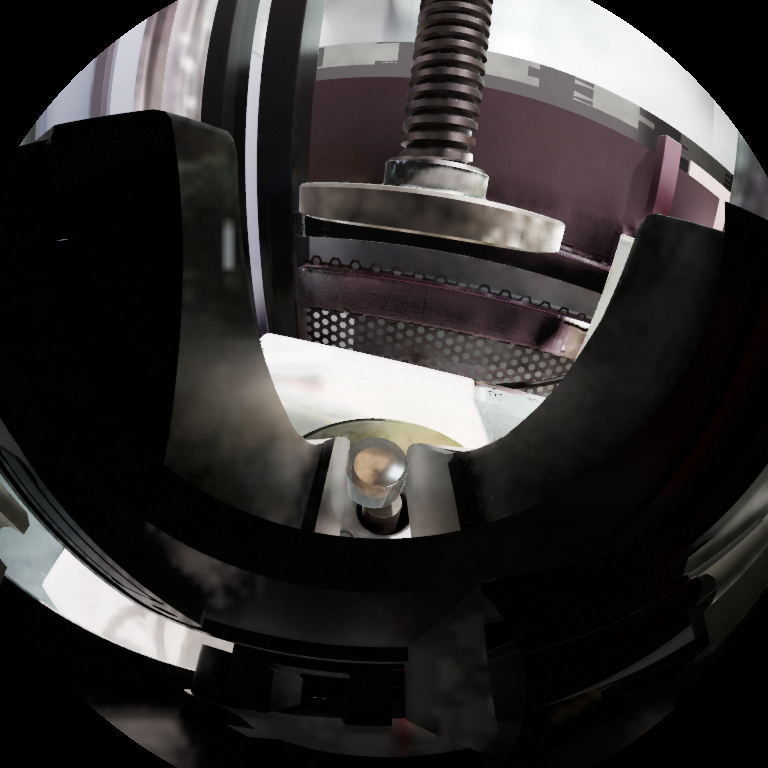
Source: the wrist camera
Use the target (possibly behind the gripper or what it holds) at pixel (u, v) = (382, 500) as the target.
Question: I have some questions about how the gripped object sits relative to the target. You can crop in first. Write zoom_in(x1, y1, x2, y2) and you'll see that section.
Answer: zoom_in(290, 430, 410, 550)
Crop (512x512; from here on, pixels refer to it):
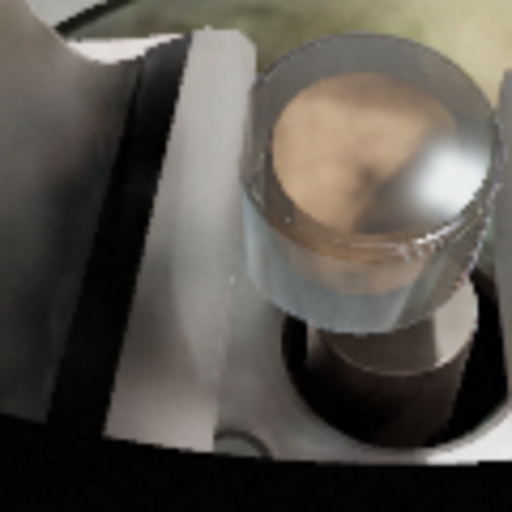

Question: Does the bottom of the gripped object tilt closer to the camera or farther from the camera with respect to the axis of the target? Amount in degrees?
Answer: farther, 5°

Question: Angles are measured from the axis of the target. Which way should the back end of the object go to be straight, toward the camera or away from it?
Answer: Away from the camera, by 5°.
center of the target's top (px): (395, 301)
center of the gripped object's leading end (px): (357, 223)
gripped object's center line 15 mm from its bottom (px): (368, 146)
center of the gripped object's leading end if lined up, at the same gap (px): (407, 227)
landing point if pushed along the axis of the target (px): (349, 298)
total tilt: 5°
